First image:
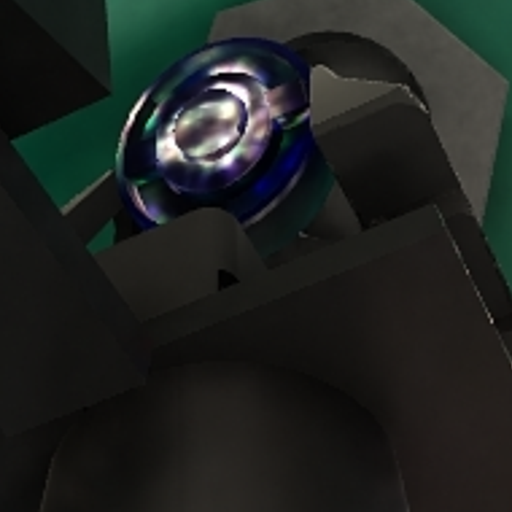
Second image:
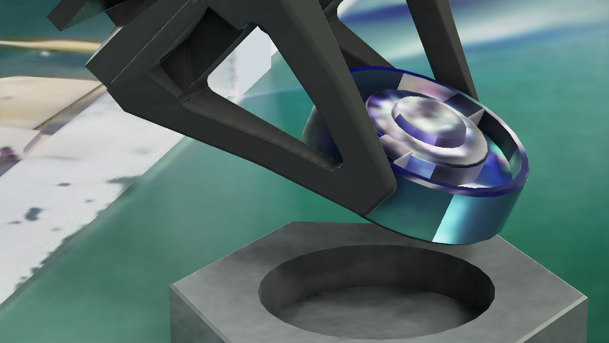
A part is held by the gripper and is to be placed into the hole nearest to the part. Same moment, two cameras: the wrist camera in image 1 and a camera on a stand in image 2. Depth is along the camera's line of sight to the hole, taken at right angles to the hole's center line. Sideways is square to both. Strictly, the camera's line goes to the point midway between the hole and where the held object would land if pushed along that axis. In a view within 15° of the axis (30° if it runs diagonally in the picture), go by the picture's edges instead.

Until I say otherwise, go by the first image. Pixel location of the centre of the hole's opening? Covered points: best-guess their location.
[327, 129]
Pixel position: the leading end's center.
[240, 159]
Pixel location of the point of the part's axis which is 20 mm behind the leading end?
[211, 125]
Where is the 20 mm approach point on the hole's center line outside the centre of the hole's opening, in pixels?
[314, 119]
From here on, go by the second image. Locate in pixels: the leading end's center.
[403, 180]
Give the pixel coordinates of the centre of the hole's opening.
[376, 289]
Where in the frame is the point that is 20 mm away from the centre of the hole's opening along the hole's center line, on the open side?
[376, 225]
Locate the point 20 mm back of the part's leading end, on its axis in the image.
[428, 124]
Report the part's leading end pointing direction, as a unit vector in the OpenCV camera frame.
[-0.34, 0.81, 0.48]
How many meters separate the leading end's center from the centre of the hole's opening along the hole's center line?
0.0245 m
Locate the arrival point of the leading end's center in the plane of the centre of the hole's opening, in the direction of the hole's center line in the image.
[402, 257]
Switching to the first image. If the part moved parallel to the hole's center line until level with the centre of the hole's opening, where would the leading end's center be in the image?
[262, 167]
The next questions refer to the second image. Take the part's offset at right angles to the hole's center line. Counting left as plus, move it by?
7.7 mm
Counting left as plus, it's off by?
-7.7 mm
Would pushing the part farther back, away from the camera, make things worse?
Yes
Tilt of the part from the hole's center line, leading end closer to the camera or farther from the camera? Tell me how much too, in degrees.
Farther, 10°
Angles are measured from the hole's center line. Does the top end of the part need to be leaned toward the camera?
No
